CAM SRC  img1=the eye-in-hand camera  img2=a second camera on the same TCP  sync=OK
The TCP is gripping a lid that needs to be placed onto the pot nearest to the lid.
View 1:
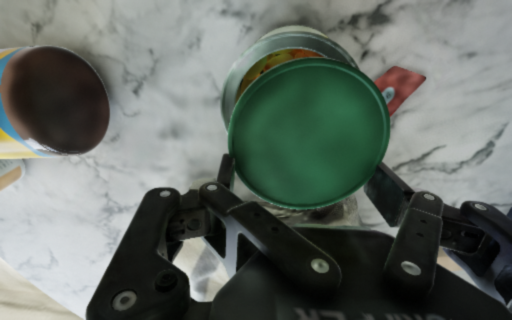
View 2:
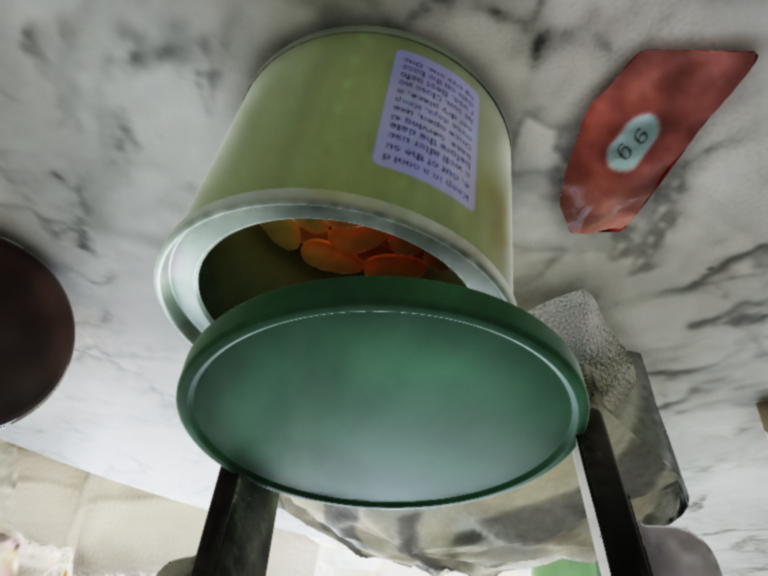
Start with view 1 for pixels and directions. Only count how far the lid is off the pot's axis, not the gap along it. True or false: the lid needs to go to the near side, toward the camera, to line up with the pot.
True
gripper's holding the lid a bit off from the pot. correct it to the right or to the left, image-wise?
to the left
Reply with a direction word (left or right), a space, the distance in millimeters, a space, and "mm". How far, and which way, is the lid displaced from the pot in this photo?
right 8.7 mm
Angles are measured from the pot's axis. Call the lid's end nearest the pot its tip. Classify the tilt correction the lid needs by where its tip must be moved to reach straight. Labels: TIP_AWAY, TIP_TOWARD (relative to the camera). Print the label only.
TIP_TOWARD
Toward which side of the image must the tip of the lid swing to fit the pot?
Right
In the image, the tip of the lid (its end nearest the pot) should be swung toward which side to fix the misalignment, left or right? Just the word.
right
